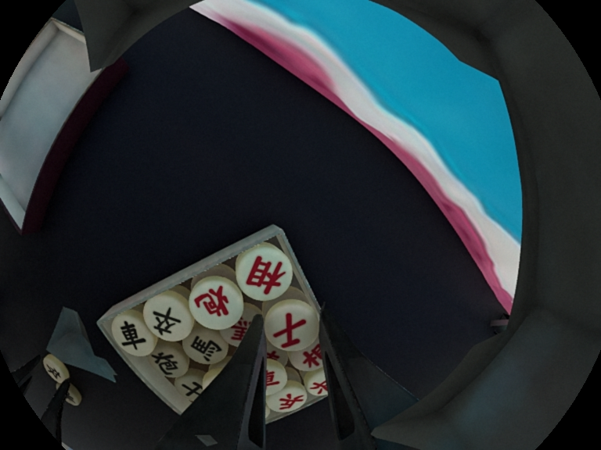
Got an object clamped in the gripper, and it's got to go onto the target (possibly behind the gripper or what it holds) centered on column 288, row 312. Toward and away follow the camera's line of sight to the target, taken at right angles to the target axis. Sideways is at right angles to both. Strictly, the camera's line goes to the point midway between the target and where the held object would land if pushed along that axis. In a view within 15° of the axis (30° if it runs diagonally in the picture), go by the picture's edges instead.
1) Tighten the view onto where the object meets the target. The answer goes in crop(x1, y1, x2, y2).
crop(230, 260, 330, 360)
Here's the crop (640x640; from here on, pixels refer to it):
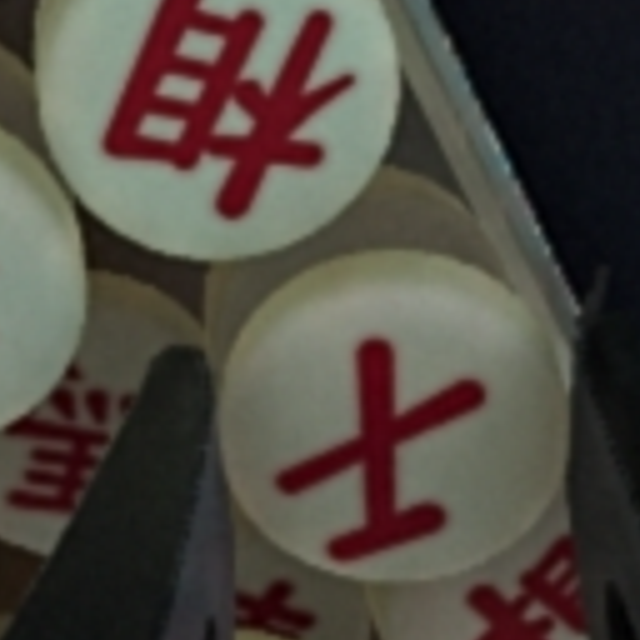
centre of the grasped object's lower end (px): (392,394)
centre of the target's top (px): (370,338)
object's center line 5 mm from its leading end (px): (394,423)
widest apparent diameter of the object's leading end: 331 px
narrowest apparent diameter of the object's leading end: 285 px
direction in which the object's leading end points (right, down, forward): [-0.06, -0.04, 1.00]
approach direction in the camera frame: [-0.28, -0.09, 0.95]
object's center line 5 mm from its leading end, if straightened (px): (408,425)
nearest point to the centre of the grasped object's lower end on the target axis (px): (396,386)
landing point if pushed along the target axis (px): (367,345)
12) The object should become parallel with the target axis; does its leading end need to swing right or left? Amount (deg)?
11° left
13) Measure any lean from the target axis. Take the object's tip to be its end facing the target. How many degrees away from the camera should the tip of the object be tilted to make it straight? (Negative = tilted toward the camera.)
-8°
